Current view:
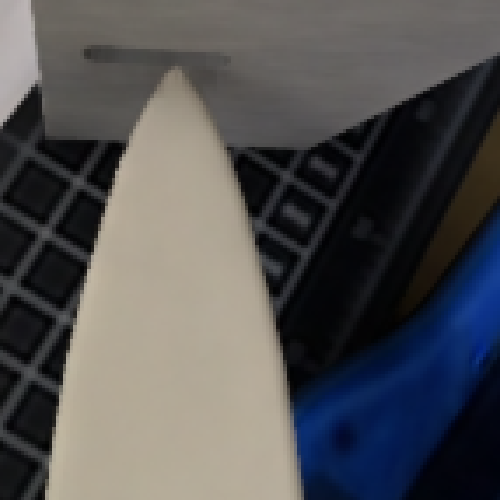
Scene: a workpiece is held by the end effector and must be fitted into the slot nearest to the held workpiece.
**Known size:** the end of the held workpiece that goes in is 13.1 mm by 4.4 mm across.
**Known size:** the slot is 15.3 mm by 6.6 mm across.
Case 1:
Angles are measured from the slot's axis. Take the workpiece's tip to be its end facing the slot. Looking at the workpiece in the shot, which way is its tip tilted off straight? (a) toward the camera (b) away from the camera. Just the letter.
b
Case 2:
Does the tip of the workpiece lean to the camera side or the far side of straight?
It leans to the far side, by 13°.
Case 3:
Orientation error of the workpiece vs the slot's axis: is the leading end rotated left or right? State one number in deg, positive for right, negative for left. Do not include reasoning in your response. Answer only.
-1
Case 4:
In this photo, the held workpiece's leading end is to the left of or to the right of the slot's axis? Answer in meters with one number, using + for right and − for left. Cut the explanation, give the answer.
0.0021
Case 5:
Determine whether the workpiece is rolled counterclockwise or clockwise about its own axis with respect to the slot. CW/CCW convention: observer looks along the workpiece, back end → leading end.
Counterclockwise
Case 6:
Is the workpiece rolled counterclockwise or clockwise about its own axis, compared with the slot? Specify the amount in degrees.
Counterclockwise, 8°
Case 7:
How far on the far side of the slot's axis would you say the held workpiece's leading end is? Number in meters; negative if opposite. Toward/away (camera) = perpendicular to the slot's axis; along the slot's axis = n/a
0.0015
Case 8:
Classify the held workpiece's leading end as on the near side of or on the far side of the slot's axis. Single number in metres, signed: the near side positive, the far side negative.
-0.0015
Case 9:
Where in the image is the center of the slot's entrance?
(157, 57)
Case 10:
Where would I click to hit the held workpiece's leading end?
(176, 69)
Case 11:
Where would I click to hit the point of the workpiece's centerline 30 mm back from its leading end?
(174, 360)
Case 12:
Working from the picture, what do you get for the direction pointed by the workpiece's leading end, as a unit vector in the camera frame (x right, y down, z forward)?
[-0.02, -0.92, 0.38]
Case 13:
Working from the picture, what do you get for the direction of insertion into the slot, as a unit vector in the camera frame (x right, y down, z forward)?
[0.02, -0.99, 0.16]
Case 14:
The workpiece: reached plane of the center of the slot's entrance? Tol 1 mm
Yes
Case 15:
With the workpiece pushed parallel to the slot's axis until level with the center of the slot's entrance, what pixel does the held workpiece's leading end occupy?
(177, 62)
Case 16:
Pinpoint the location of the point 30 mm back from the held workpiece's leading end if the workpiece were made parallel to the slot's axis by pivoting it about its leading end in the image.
(169, 362)
